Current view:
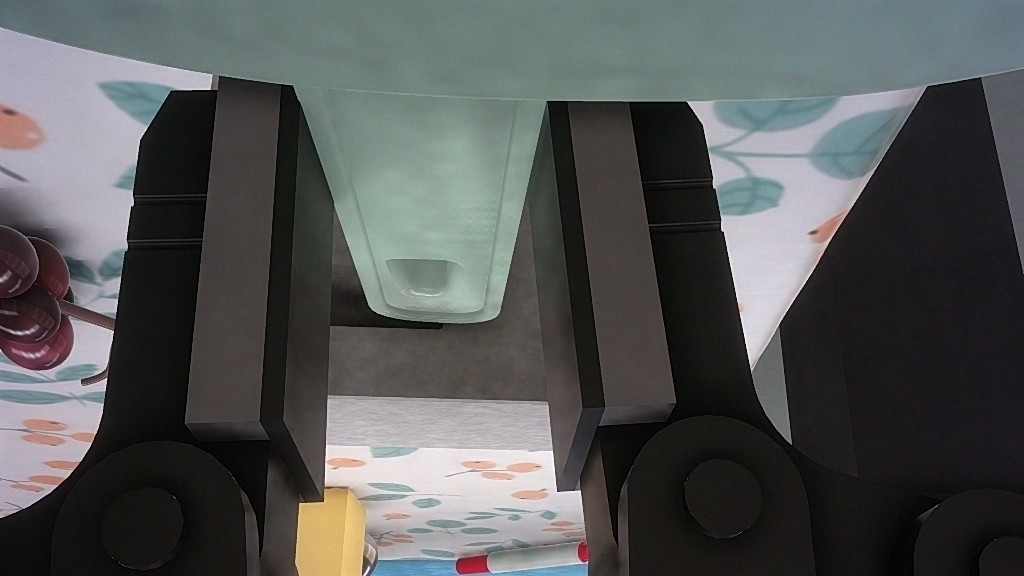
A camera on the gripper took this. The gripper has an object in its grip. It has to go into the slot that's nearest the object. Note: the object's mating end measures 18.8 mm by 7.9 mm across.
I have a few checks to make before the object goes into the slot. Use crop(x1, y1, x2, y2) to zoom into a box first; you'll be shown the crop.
crop(130, 10, 650, 530)
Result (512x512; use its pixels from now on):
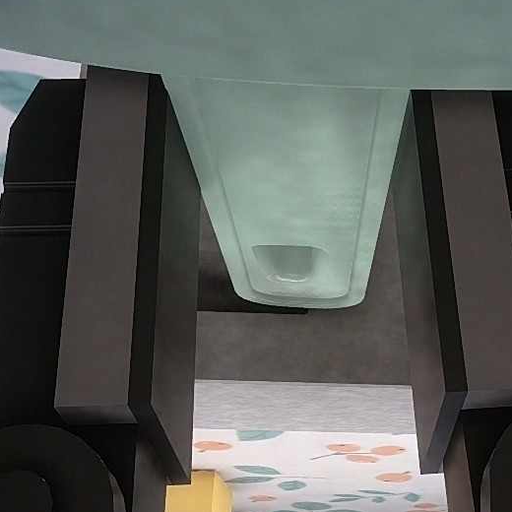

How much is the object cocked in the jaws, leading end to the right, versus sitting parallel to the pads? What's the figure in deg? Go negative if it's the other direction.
-2

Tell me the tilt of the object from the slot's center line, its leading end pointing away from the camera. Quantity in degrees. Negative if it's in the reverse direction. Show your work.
If it were straight, the object would be seen about 23° from end-on
It's seen about 15° from end-on
Its rear end leans 23 - 15 = 8° nearer to the camera, so its leading end points further from the camera
=> 8

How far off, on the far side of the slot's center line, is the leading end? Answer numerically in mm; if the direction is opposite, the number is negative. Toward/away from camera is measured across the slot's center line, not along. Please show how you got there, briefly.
Leading end at (301, 283), slot at (240, 281)
Gap along the axis ≈ 0.5 mm
Pushed straight in, it lands at (301, 284)
Its miss has a component of 7.0 px nearer to the camera
Scale that way ≈ 6.08 px/mm
Offset = 7.0 / 6.08 = 1.2 mm
=> -1.2

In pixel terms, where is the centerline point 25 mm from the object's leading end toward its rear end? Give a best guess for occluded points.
(303, 231)

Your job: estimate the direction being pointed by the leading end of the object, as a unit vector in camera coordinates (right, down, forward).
[-0.08, 0.27, 0.96]

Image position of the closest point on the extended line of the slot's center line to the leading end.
(240, 280)
